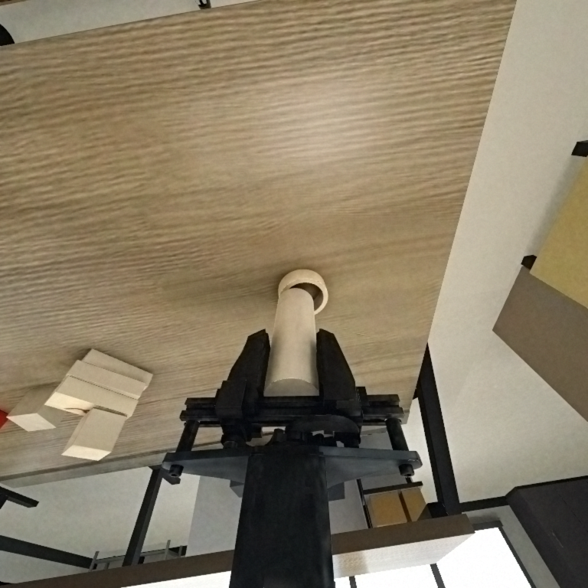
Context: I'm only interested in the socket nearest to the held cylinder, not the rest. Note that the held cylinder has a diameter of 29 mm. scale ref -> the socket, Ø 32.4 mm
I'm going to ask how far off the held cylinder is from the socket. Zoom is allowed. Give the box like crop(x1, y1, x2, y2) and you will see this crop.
crop(220, 220, 400, 400)
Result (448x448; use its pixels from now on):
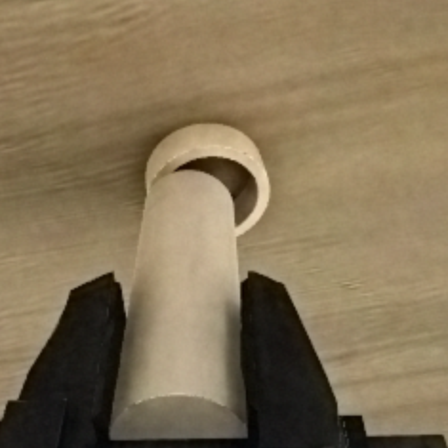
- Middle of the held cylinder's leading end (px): (189, 208)
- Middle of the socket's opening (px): (208, 198)
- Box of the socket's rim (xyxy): [159, 156, 257, 235]
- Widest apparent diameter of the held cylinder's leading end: 89 px
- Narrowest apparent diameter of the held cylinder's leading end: 75 px
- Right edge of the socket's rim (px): (258, 189)
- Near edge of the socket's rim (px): (202, 157)
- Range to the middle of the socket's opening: 20.4 cm
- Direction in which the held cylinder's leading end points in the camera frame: [0.03, -0.49, 0.87]
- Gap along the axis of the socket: 3.0 mm
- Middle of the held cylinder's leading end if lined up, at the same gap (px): (210, 203)
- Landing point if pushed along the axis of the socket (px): (188, 203)
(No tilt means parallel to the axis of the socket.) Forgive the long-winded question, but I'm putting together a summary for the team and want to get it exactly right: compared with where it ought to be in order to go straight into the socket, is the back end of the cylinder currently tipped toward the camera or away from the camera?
Toward
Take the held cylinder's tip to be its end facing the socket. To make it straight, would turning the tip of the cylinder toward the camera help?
Yes
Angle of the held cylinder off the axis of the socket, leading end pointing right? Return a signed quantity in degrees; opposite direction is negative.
6
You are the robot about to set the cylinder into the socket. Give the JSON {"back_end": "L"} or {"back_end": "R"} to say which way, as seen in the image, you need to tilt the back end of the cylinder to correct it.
{"back_end": "R"}
